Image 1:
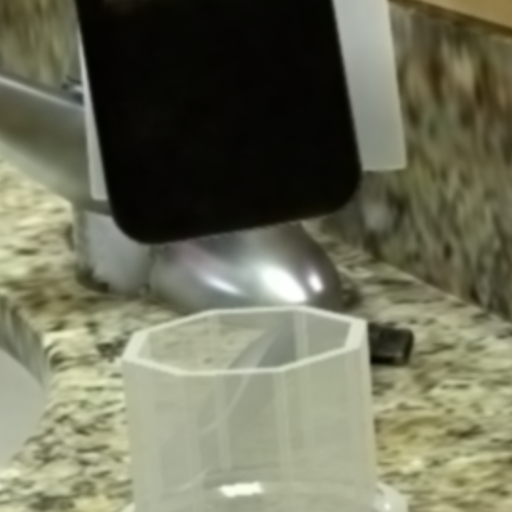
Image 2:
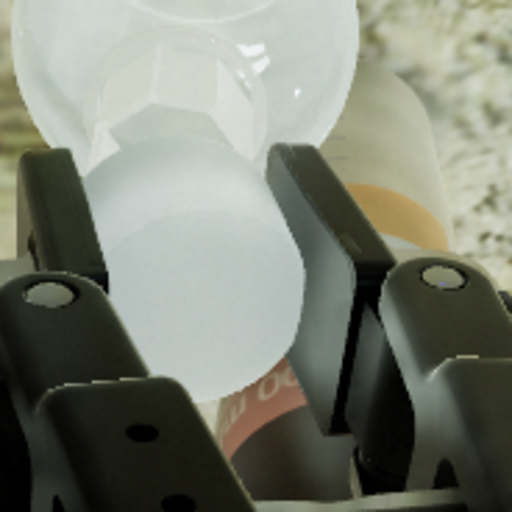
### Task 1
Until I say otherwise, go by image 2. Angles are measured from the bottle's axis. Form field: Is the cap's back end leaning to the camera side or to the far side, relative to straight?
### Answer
The back end leans 1.8° to the camera side.
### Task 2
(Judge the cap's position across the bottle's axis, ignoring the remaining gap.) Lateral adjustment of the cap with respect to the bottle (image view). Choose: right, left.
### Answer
Left
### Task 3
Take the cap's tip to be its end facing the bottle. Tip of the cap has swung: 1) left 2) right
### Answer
1
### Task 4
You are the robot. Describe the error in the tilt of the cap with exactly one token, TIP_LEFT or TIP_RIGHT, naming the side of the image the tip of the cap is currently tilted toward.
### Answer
TIP_LEFT
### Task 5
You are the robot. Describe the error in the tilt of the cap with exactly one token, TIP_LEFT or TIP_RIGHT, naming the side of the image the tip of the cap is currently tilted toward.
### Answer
TIP_LEFT
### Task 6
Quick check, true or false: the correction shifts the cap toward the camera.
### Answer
True
